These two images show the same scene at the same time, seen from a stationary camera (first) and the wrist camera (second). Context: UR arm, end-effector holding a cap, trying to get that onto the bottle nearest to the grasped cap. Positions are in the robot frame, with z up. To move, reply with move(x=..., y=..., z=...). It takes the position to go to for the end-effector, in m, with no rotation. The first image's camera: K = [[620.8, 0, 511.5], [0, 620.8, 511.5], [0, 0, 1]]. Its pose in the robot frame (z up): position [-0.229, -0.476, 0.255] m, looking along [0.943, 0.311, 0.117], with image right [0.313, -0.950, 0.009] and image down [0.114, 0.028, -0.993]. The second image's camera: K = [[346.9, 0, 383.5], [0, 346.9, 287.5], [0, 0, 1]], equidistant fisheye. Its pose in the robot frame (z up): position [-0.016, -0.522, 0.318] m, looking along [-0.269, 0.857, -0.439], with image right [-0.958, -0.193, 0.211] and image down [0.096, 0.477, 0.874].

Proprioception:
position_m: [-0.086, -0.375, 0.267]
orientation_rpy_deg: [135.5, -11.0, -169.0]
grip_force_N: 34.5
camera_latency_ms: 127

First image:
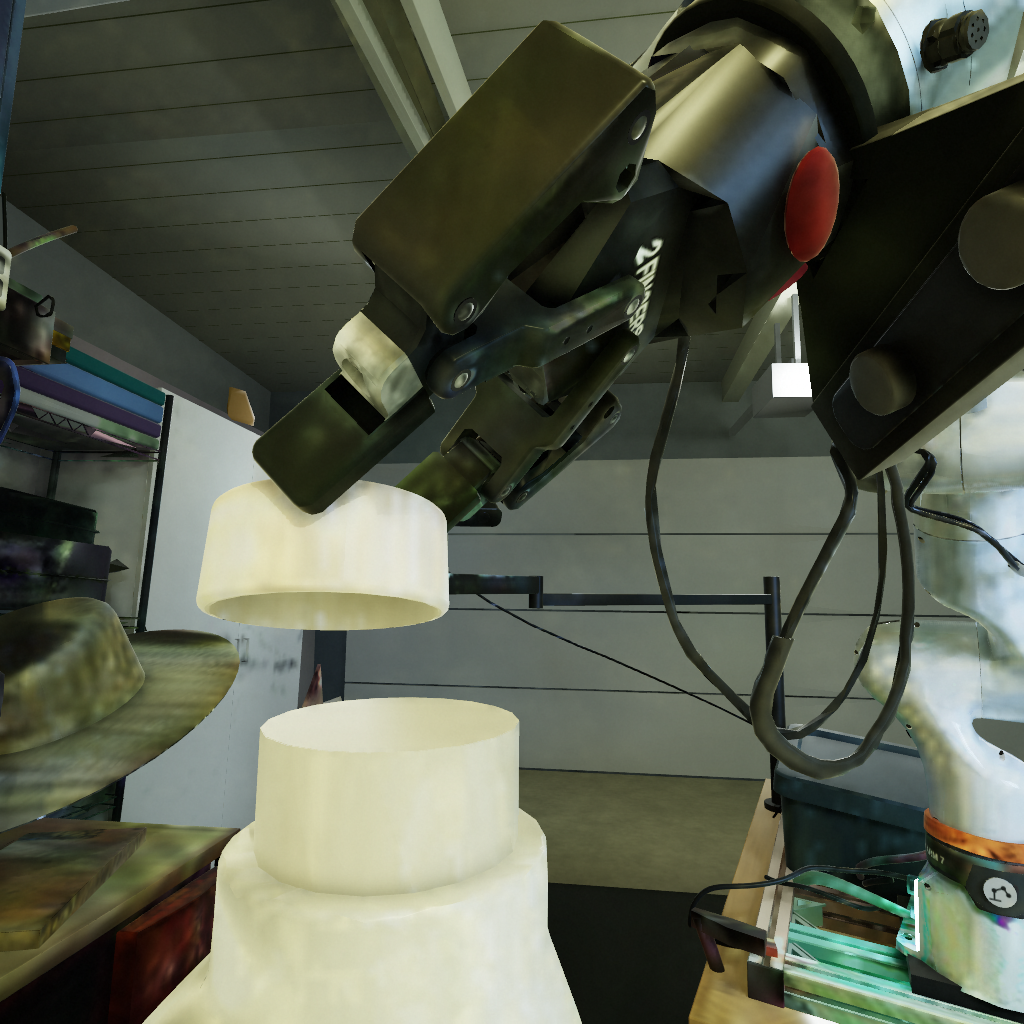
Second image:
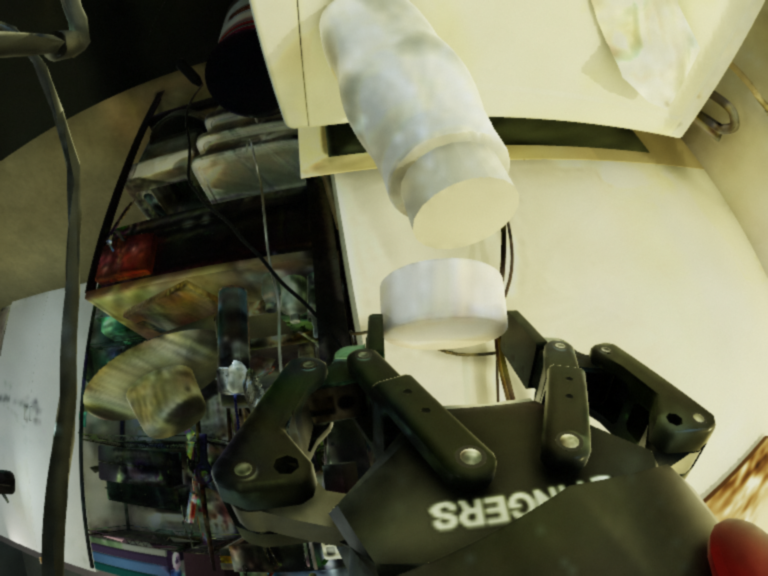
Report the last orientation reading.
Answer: [135.5, -11.0, -169.0]
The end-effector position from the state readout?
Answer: [-0.086, -0.375, 0.267]
